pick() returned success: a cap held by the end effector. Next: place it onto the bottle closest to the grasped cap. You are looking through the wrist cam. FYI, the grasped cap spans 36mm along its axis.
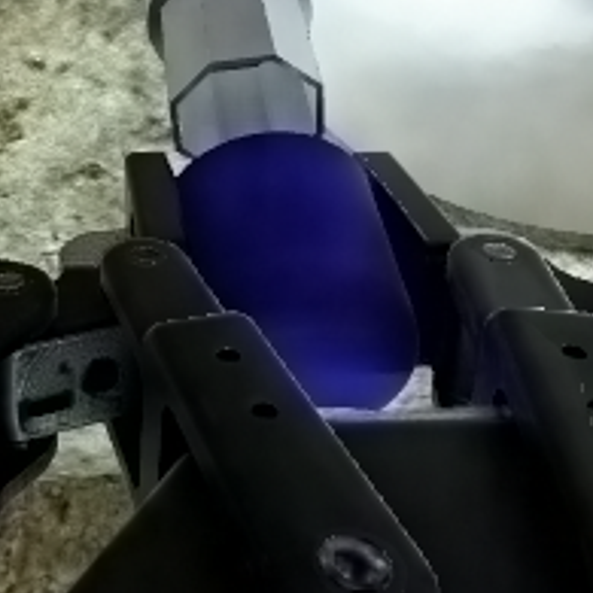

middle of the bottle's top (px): (247, 120)
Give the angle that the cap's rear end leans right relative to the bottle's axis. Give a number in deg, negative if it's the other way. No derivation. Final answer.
1
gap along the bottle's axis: 19.5 mm
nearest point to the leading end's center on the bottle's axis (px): (261, 192)
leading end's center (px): (265, 211)
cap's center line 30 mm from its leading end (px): (297, 353)
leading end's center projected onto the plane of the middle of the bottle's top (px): (251, 138)
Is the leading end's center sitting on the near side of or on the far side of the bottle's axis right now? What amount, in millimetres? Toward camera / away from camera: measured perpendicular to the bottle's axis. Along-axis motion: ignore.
far side, 4.7 mm
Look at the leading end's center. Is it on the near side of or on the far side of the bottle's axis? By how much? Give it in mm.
far side, 4.7 mm
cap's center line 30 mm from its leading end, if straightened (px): (293, 355)
